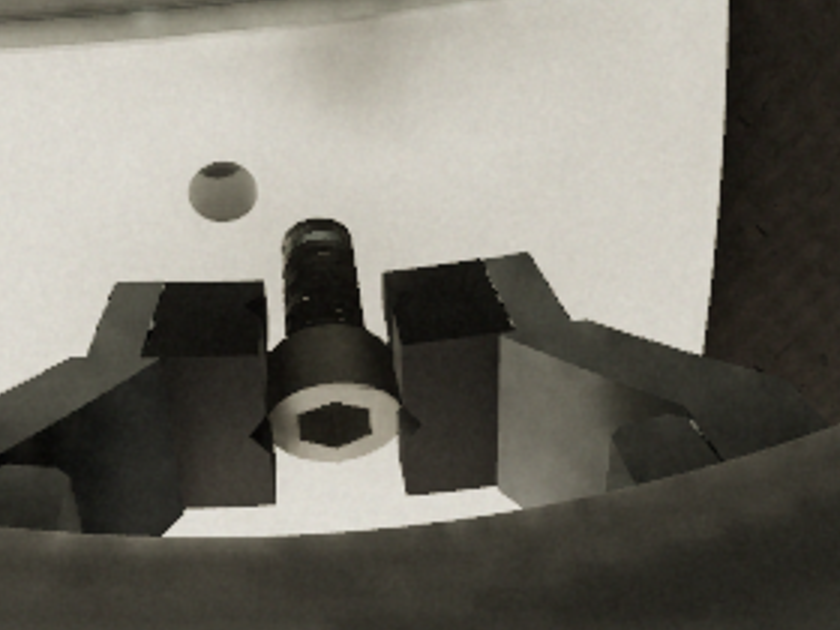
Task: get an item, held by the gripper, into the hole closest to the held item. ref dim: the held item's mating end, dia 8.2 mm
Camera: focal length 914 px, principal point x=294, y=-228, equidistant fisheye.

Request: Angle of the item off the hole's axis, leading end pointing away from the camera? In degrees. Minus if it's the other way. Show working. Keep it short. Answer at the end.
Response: Leading end at x=316, y=241
20 mm back along its center line: x=328, y=363
If it were straight, that would be at x=348, y=336
The difference has a component of 24.7 px farther from the camera
At about 7.64 px/mm, that's 24.7 / 7.64 = 3.2 mm
Its tail end leans asin(3.2 / 20) = 9° that way, so its leading end points closer to the camera
So: -9
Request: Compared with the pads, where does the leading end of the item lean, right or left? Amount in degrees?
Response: 1° left
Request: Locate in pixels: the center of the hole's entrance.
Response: x=223, y=192
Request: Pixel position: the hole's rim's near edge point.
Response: x=216, y=162
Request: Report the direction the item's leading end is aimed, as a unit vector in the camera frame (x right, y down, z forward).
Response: [-0.04, -0.18, 0.98]
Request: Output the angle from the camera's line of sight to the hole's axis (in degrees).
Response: 27
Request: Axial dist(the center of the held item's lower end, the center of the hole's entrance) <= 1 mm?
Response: no
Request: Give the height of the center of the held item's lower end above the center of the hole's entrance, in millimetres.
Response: 16.2
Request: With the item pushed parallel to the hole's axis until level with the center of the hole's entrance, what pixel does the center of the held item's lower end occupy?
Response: x=297, y=182
